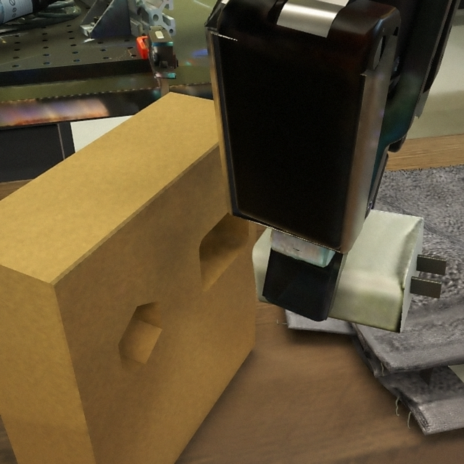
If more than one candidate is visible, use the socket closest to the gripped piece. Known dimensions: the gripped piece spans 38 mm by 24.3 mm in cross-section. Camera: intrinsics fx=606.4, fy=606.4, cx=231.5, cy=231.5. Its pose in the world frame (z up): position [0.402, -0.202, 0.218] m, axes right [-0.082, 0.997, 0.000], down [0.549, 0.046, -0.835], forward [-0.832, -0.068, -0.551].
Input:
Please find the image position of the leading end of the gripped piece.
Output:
[271, 247]

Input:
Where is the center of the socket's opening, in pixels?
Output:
[225, 242]

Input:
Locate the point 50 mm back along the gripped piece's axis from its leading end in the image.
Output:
[418, 274]

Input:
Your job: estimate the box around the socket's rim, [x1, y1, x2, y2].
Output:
[198, 190, 248, 298]

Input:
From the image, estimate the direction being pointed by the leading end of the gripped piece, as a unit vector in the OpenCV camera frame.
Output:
[-0.91, -0.16, 0.39]

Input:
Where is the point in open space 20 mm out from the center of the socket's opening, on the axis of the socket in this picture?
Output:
[272, 256]

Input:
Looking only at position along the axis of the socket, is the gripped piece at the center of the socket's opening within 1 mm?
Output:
no

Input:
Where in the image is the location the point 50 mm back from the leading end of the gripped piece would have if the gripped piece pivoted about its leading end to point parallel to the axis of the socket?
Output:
[415, 290]

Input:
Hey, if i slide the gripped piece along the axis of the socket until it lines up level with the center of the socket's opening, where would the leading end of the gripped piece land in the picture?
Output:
[210, 229]

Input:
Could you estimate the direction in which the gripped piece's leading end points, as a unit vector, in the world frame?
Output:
[-0.34, -0.94, -0.08]

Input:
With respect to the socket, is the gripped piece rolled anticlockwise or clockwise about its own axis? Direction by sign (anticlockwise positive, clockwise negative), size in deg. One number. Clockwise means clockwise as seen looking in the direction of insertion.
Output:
-0.5

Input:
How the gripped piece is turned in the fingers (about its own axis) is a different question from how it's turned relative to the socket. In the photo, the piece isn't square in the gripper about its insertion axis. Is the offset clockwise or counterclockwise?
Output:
Counterclockwise

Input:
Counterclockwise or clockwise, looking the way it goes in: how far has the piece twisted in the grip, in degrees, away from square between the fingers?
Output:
counterclockwise, 1.8 degrees

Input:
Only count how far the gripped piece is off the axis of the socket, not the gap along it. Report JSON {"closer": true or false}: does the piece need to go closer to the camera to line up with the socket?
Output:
{"closer": false}

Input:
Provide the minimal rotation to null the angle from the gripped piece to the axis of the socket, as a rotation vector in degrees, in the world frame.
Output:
[-4, 2, -3]

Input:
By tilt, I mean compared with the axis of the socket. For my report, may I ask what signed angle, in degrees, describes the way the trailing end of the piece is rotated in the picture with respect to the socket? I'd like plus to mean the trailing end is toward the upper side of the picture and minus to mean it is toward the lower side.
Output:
+5.9°

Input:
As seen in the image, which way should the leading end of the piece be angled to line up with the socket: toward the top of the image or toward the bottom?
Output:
top

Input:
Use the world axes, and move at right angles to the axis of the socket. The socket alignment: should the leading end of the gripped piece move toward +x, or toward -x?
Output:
-x

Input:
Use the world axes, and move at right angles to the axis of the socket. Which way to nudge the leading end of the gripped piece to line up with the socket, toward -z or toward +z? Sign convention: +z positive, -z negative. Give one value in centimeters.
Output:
-1.3
